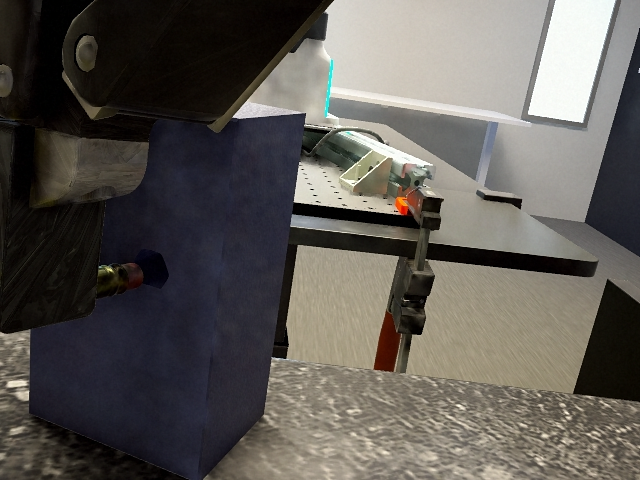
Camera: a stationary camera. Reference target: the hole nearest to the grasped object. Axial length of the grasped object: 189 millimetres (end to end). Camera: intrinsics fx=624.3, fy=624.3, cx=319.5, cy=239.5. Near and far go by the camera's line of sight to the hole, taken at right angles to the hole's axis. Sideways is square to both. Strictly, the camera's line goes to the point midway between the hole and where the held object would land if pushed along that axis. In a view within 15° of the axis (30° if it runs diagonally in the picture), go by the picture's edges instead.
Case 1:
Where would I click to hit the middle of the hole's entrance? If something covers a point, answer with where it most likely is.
(150, 270)
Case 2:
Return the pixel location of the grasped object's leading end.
(135, 275)
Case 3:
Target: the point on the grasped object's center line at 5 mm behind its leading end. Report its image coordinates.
(119, 278)
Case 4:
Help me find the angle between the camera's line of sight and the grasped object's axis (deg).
47.5
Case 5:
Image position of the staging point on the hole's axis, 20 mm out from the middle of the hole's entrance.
(93, 294)
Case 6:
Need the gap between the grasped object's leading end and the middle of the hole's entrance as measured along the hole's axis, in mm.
4
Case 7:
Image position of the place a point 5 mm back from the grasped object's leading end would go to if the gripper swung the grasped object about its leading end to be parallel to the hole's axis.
(122, 281)
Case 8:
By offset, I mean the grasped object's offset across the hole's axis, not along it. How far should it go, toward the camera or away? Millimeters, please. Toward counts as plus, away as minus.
+2 mm
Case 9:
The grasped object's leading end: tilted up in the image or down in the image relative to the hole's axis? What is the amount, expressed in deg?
8.8° down
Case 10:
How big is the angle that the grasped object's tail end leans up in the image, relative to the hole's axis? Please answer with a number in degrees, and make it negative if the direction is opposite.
8.8
